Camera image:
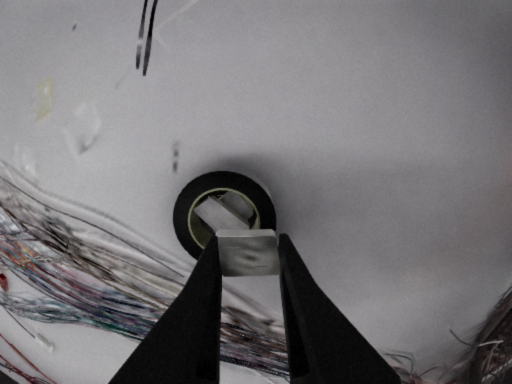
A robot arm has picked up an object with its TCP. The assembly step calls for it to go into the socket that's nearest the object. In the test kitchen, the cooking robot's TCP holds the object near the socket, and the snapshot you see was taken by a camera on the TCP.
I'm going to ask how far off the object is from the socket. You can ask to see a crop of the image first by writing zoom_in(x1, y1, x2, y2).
zoom_in(140, 160, 330, 350)
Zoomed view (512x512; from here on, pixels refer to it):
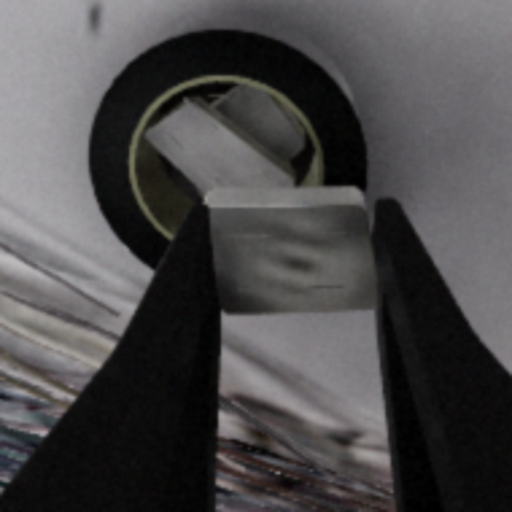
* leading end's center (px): [295, 239]
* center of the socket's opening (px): [224, 172]
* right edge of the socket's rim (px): [317, 187]
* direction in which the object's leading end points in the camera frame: [-0.03, -0.22, 0.97]
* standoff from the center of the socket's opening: 19.5 mm
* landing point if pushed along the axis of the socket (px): [296, 195]
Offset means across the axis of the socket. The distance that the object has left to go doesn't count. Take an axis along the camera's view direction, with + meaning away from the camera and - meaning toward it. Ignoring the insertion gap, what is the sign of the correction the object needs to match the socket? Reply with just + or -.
-
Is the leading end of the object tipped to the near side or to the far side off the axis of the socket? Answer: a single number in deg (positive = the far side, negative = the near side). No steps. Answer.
1
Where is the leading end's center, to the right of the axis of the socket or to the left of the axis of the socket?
right
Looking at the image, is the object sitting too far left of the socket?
No
